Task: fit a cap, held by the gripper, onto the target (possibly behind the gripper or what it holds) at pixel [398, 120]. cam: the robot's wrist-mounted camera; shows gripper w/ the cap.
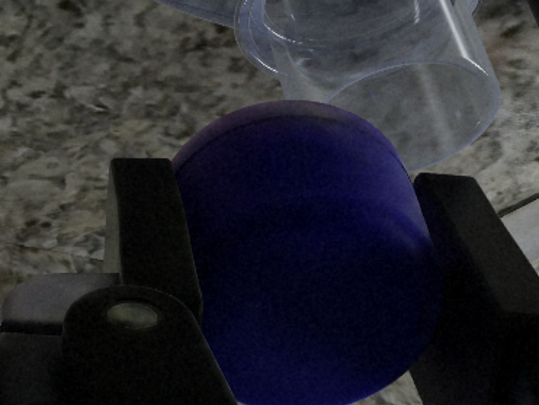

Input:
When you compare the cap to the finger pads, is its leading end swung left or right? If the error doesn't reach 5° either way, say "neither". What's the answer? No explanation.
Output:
neither

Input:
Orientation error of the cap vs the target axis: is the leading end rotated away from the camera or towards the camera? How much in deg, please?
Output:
Away, 25°

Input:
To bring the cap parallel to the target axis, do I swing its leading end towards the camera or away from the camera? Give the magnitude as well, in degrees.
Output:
Towards, 25°
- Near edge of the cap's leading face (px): [246, 104]
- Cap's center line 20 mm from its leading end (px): [305, 309]
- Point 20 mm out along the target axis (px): [444, 257]
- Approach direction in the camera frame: [-0.11, -0.79, 0.60]
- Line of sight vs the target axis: 56°
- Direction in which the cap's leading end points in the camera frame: [0.03, -0.49, 0.87]
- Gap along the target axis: 9 mm
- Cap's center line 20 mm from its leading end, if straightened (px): [320, 357]
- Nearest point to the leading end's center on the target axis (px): [418, 180]
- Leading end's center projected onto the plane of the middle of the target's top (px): [266, 150]
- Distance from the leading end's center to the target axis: 17 mm
